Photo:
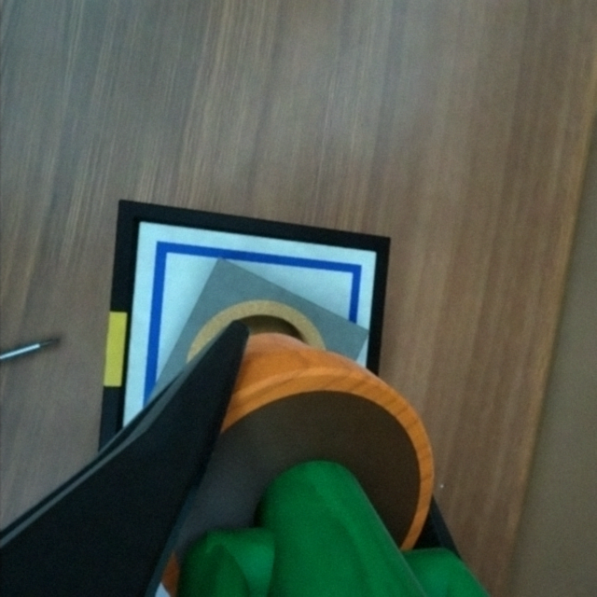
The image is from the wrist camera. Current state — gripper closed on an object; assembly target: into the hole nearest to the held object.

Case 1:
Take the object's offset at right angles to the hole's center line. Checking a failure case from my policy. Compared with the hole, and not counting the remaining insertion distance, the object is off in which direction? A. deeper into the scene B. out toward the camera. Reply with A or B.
A
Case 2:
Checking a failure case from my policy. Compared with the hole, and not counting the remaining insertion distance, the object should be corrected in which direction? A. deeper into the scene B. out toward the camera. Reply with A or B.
B
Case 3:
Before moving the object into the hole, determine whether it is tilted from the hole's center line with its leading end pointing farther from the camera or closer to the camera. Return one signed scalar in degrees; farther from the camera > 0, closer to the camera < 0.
-6
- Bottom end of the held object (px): (267, 389)
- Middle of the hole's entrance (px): (260, 371)
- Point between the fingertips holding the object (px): (318, 398)
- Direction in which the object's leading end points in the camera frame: [-0.25, -0.13, 0.96]
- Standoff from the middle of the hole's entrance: 22 mm
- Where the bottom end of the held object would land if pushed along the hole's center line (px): (261, 373)
